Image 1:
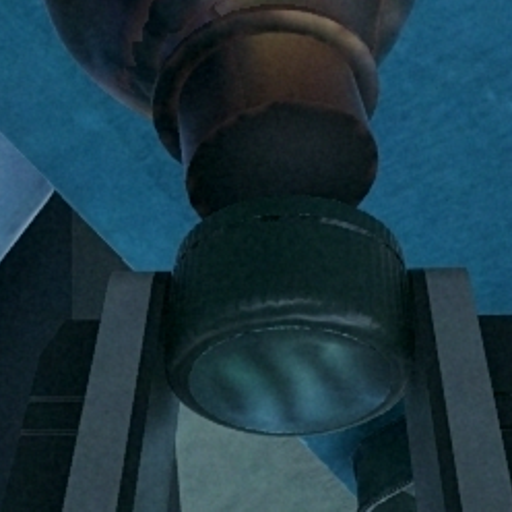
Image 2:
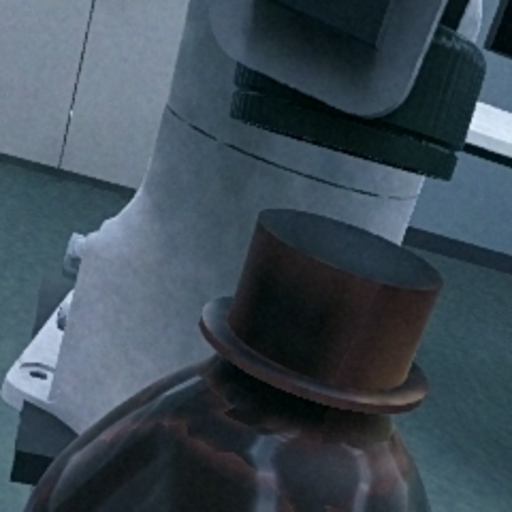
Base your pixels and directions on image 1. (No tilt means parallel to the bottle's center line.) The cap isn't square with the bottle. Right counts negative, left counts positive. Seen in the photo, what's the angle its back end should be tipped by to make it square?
-10°
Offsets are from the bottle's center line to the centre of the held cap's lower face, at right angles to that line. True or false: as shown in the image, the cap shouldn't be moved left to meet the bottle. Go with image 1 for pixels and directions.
True
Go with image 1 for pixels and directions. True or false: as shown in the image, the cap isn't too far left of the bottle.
False
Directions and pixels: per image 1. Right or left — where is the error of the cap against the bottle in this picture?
Left
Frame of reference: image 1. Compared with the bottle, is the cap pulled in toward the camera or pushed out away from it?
Pushed out
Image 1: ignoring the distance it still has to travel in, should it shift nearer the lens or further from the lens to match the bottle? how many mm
nearer the lens, 5.3 mm
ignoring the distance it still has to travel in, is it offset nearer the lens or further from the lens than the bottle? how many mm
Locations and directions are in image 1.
further from the lens, 5.3 mm
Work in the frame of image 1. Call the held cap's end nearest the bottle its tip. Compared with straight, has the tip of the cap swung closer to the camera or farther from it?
closer
